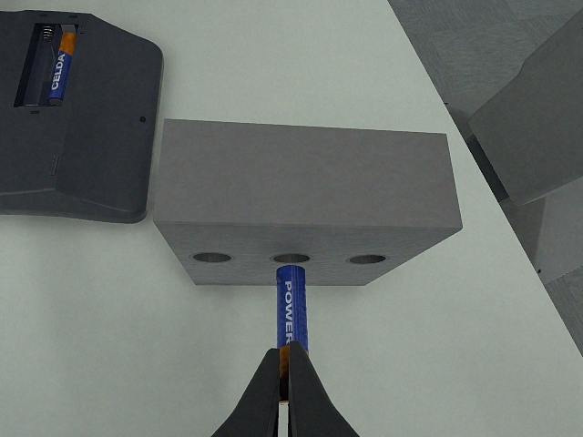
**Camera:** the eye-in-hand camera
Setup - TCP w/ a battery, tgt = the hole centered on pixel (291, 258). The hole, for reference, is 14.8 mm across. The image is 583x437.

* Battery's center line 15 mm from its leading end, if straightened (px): x=291, y=311
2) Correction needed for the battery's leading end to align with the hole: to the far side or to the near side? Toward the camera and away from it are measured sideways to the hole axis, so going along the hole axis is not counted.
Far side
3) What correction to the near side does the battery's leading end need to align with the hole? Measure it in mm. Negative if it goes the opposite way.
-14.7
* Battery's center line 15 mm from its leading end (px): x=291, y=310
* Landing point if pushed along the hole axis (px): x=290, y=249
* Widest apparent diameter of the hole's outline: 37 px
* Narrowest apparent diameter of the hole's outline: 9 px
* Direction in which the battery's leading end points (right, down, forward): [-0.02, -0.86, 0.51]
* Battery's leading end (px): x=290, y=268
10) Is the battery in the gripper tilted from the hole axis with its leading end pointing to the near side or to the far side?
Far side
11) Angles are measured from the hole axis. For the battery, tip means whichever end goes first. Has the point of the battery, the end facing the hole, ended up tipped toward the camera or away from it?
Away from it
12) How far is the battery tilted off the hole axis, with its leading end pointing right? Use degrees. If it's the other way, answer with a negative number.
-1
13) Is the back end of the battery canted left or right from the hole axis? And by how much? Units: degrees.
Right, 1°
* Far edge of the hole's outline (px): x=291, y=262
